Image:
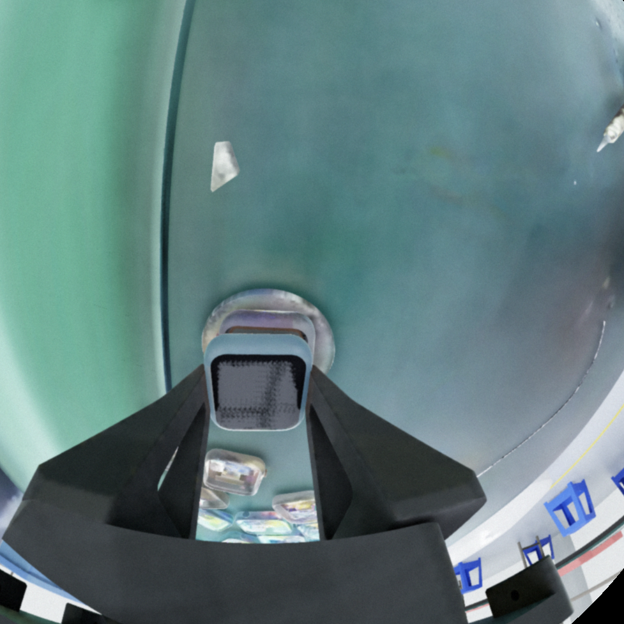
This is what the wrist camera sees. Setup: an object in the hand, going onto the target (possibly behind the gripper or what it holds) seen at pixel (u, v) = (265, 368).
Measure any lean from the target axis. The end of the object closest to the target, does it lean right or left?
It leans left.
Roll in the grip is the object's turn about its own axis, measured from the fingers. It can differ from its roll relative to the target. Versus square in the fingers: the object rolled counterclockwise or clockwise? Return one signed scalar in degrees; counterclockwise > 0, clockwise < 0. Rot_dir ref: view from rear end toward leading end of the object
-1
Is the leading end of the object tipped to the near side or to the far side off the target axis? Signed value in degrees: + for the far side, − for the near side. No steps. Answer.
1
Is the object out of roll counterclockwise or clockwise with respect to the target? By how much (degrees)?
3 deg clockwise
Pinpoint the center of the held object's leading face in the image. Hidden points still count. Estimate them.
(257, 379)
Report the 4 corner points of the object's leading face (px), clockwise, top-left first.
(204, 331), (312, 332), (300, 416), (213, 416)
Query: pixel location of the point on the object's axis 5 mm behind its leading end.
(257, 389)
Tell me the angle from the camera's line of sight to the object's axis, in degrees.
42
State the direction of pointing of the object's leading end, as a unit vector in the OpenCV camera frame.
[-0.04, -0.42, 0.91]
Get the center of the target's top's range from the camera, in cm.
12.4 cm
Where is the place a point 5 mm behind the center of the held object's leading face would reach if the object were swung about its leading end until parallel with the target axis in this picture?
(255, 389)
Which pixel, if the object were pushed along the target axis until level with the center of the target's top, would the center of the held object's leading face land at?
(259, 368)
